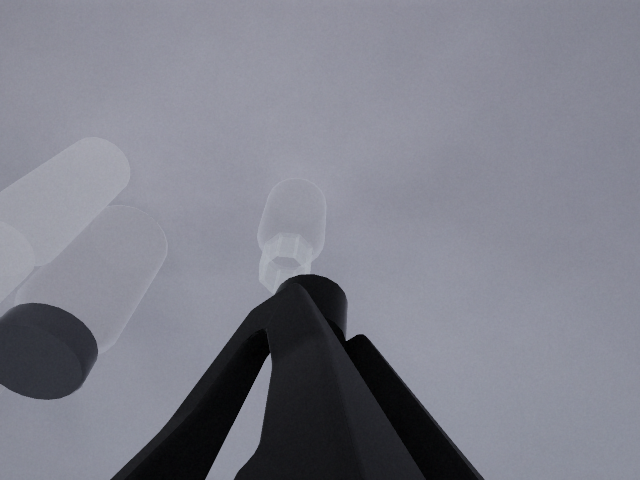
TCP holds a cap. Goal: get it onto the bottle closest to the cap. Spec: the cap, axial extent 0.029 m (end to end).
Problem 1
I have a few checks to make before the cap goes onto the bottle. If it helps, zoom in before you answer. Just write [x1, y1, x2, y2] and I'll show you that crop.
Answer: [200, 190, 380, 370]
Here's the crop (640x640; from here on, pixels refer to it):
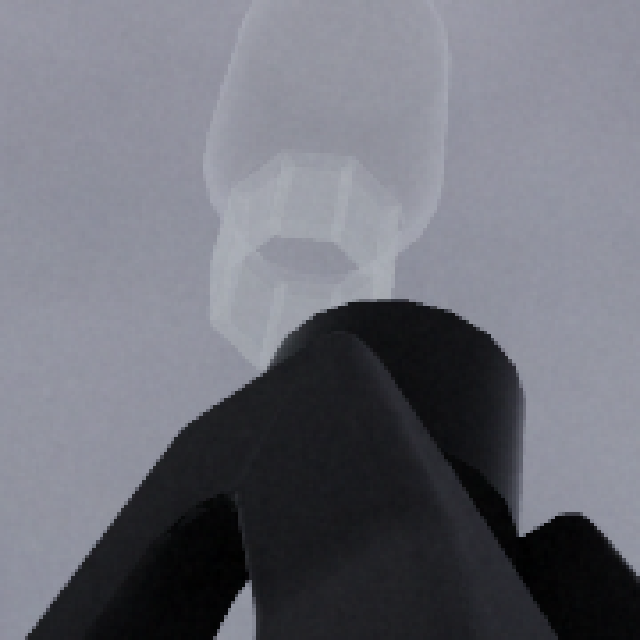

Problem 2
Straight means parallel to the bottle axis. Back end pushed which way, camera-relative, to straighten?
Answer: Toward the camera.

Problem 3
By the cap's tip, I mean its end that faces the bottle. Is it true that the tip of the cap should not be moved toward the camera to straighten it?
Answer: Yes

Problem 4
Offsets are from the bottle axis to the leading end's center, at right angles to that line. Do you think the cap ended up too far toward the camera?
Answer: No
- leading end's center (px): [394, 399]
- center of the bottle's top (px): [299, 300]
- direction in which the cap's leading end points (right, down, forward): [0.09, -0.56, 0.82]
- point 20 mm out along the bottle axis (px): [267, 476]
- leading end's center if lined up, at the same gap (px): [289, 354]
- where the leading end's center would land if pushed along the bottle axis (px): [399, 344]
